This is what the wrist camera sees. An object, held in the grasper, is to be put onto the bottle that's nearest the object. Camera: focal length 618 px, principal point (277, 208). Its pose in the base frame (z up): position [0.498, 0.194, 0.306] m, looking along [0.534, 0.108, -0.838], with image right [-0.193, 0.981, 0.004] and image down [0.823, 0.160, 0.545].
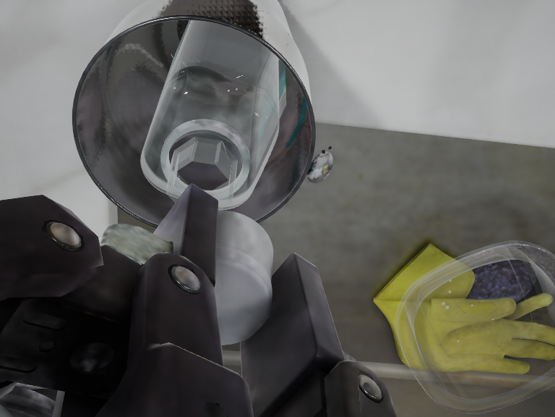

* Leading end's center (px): (223, 251)
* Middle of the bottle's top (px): (200, 187)
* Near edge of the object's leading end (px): (230, 210)
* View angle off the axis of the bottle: 32 deg
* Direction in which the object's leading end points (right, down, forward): [0.02, -0.54, 0.84]

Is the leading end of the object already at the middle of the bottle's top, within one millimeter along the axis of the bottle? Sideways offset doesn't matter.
No
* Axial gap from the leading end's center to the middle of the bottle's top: 20.4 mm
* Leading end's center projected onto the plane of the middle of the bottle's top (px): (229, 204)

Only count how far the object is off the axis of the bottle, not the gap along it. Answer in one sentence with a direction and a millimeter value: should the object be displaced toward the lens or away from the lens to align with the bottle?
It should be displaced 3.7 mm toward the lens.

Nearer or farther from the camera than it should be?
farther

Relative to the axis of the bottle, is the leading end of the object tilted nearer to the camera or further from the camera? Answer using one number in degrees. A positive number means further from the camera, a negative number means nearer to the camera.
0

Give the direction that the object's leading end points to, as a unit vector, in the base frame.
[0.01, 0.03, -1.00]

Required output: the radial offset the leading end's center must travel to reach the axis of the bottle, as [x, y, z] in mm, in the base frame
[-3.6, -7.9, 0.0]

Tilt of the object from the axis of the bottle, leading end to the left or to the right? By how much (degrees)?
Right, 1 deg

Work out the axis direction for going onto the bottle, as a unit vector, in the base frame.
[0.00, 0.00, -1.00]
